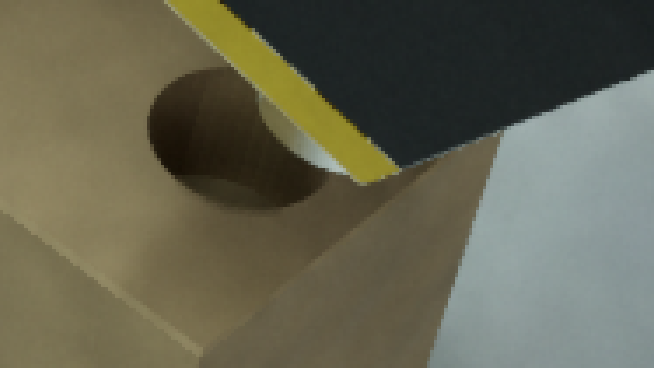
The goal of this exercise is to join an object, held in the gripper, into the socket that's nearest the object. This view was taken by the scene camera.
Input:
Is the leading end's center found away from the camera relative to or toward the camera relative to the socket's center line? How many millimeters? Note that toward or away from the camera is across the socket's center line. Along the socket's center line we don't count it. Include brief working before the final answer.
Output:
Leading end at (345, 111), socket at (242, 138)
Gap along the axis ≈ 9.0 mm
Pushed straight in, it lands at (321, 188)
Its miss has a component of 25.6 px toward the camera
Scale that way ≈ 8.97 px/mm
Offset = 25.6 / 8.97 = 2.9 mm
Final answer: toward, 2.9 mm

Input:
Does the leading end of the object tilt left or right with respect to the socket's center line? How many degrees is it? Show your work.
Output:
Leading end at (345, 111)
10 mm back along its center line: (372, 23)
If it were straight, that would be at (371, 24)
The difference has a component of 0.7 px right
At about 12.86 px/mm, that's 0.7 / 12.86 = 0.1 mm
Its rear end leans asin(0.1 / 10) = 1° that way, so its leading end points left
Final answer: left, 1°
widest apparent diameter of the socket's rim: 192 px
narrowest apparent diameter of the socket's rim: 136 px
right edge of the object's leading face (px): (434, 138)
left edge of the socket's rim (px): (149, 110)
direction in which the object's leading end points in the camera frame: [-0.21, 0.67, 0.71]
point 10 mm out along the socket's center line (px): (267, 52)
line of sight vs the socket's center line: 45°
